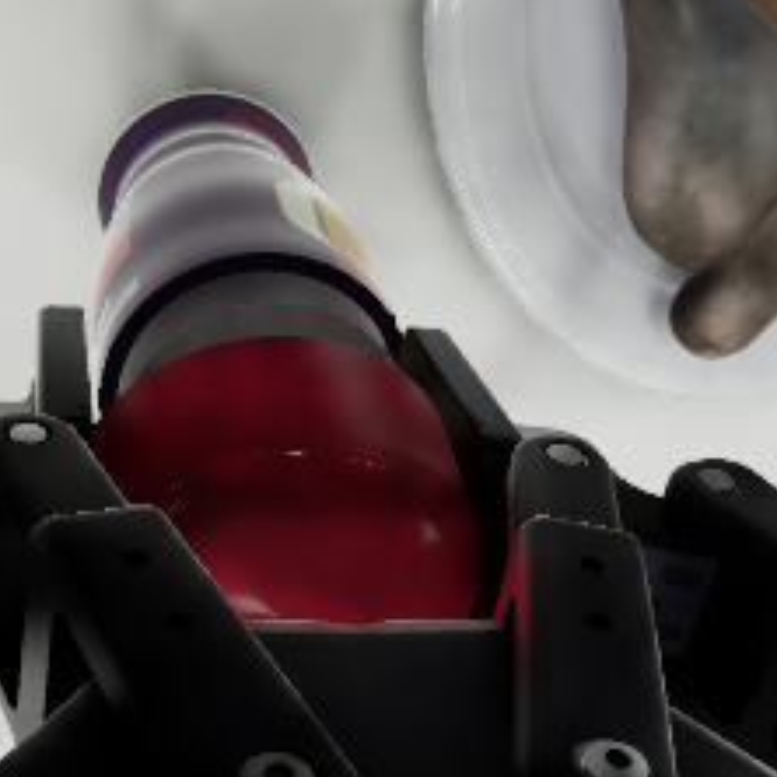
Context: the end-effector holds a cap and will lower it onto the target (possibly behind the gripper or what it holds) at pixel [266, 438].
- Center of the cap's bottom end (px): (262, 494)
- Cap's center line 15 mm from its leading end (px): (276, 575)
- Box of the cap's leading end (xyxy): [69, 334, 449, 624]
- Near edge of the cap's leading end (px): (225, 339)
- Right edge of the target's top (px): (410, 403)
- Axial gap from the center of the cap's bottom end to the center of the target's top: 14.0 mm
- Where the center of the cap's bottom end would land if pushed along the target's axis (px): (250, 440)
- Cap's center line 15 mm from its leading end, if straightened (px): (276, 562)
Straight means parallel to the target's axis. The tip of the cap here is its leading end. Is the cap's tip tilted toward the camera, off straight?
Yes.
